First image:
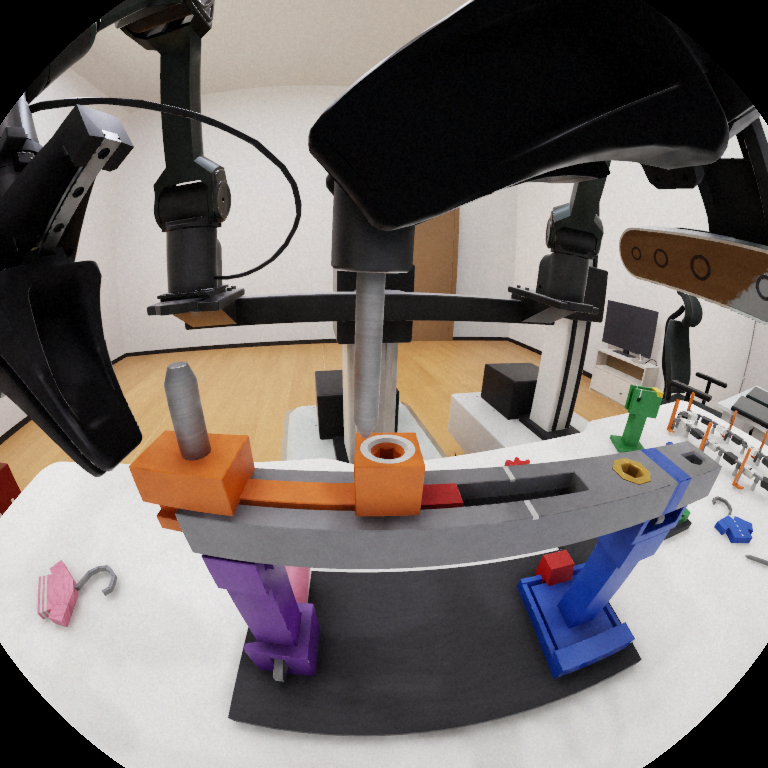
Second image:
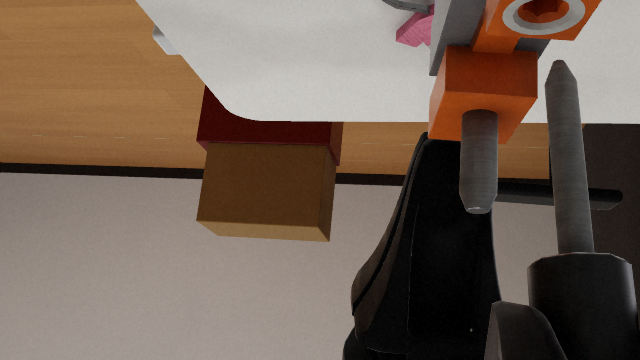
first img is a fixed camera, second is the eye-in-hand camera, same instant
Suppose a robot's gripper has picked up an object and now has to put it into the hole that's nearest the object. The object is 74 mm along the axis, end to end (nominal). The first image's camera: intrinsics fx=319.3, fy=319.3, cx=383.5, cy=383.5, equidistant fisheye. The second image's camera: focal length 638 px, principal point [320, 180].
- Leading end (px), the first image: [365, 436]
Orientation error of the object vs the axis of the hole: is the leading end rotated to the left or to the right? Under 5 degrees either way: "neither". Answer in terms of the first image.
neither
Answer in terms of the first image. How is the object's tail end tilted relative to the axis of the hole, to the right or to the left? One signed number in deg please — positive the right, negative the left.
1
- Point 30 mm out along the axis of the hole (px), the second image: [544, 162]
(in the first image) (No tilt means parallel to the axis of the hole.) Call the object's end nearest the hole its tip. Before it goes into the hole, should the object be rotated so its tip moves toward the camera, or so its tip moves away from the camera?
It should be rotated so its tip moves toward the camera.
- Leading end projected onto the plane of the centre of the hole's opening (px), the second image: [558, 33]
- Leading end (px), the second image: [558, 61]
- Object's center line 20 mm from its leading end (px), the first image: [367, 361]
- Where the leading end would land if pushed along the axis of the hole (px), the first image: [365, 457]
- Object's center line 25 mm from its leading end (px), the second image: [569, 181]
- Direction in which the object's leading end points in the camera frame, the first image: [-0.05, 0.91, 0.40]
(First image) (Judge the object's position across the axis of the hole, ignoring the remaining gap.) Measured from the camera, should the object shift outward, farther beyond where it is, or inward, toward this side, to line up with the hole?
Outward
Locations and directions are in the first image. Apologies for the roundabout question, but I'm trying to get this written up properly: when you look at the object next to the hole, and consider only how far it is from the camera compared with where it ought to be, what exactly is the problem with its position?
It's too close to the camera
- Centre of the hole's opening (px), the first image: [387, 448]
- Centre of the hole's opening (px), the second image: [542, 14]
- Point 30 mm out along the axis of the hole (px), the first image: [391, 339]
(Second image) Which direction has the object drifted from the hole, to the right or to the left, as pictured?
It has drifted to the right.
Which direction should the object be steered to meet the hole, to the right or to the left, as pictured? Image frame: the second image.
It should be steered to the left.
